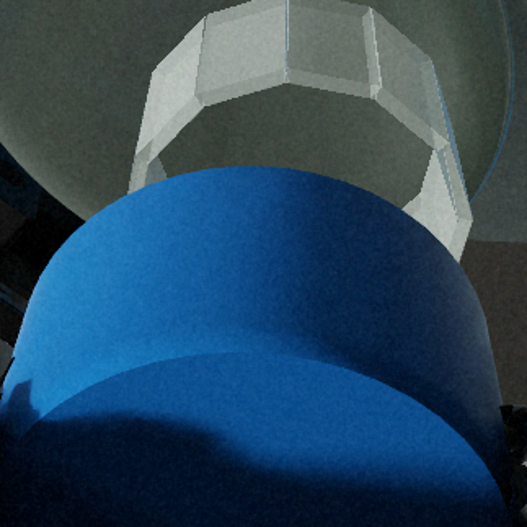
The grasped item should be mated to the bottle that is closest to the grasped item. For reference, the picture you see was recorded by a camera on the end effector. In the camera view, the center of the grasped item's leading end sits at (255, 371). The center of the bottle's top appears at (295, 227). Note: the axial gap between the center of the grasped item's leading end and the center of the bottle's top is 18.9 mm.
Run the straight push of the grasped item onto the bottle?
Not yet. Move the grasped item 3 mm right and 2 mm closer to the camera. Then guide it straight on.

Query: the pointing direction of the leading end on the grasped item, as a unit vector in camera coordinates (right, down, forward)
[0.02, -0.47, 0.88]

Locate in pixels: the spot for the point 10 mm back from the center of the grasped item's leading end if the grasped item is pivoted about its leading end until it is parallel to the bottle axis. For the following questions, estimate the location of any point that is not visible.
(252, 455)

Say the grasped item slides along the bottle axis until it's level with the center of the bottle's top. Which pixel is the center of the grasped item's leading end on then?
(260, 244)
